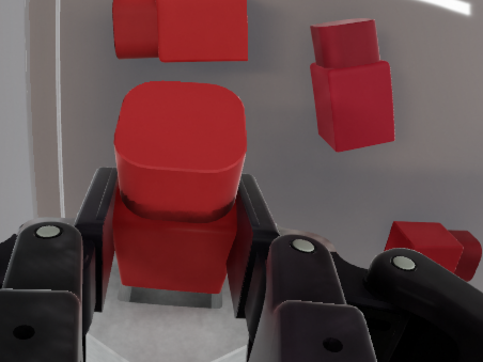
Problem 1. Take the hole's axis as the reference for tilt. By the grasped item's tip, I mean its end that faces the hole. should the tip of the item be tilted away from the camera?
no
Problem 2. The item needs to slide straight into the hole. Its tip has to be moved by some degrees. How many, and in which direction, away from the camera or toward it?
10 degrees, toward the camera.
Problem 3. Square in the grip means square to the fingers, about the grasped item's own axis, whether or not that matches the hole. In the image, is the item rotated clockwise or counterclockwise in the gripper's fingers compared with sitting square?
clockwise
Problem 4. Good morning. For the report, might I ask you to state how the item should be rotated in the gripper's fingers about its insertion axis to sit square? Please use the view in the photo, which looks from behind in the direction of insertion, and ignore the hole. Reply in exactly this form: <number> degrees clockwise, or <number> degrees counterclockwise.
2 degrees counterclockwise
